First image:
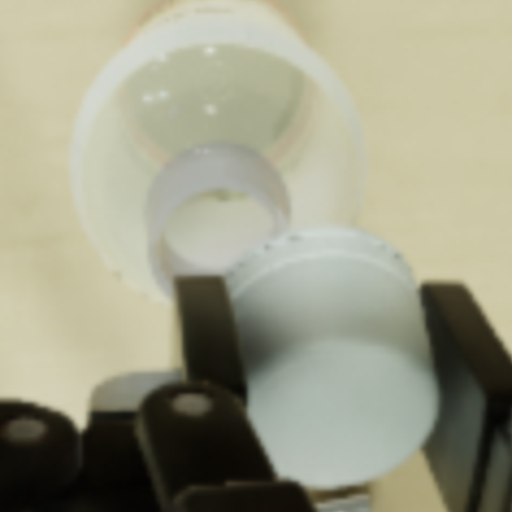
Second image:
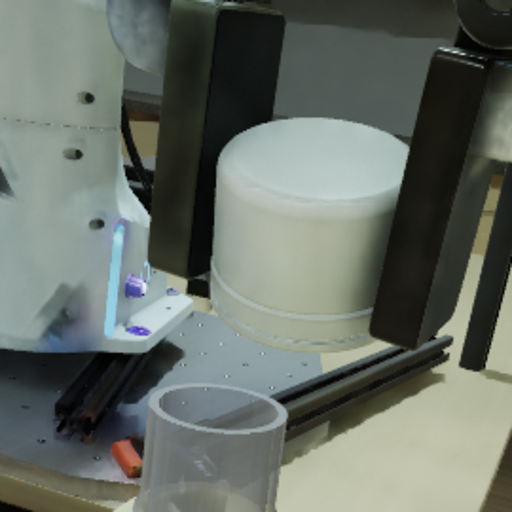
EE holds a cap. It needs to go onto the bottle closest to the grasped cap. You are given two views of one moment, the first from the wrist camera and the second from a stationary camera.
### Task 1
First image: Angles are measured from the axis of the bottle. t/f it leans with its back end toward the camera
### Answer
false

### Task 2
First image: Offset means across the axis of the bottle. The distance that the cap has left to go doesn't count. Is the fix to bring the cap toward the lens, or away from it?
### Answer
Toward the lens, 4 mm.

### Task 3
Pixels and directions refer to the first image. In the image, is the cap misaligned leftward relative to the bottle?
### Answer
No

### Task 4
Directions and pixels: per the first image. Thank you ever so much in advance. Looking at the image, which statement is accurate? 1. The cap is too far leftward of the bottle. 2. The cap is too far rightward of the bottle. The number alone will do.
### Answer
2
